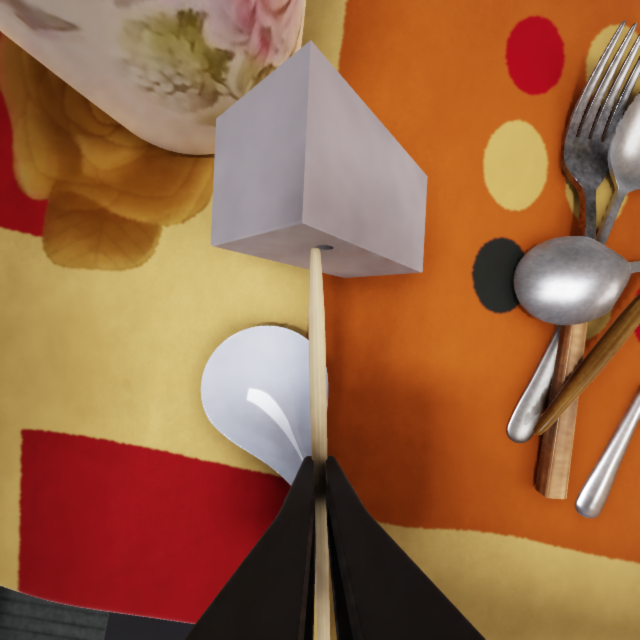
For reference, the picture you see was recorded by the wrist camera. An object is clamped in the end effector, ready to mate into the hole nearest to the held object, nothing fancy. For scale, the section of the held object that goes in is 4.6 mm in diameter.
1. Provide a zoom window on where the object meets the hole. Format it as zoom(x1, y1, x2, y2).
zoom(260, 230, 360, 330)
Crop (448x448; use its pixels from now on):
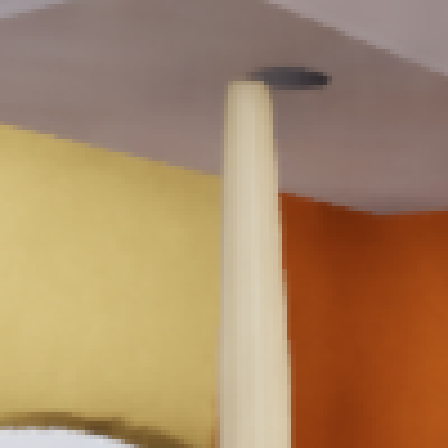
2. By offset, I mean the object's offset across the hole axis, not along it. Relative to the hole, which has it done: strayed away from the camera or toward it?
toward
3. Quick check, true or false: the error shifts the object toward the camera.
True
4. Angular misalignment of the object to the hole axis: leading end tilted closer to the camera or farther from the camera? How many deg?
Closer, 15 degrees
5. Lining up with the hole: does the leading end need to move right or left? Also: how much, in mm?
Right, 2.5 mm
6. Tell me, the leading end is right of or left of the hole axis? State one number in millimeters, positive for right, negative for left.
-2.5
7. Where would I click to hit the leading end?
(247, 80)
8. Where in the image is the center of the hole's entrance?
(288, 78)
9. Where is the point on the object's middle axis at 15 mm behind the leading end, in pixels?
(252, 321)
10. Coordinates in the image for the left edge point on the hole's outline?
(246, 76)
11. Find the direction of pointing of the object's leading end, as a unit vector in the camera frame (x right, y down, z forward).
[-0.02, -0.96, -0.27]
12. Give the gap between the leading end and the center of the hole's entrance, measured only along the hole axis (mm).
0.8 mm
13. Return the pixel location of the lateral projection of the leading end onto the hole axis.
(287, 91)
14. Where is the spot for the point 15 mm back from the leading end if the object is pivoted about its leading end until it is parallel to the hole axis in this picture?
(235, 326)
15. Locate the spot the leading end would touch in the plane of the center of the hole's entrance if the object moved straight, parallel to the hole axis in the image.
(247, 67)
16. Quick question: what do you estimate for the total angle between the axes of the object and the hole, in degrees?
16 degrees
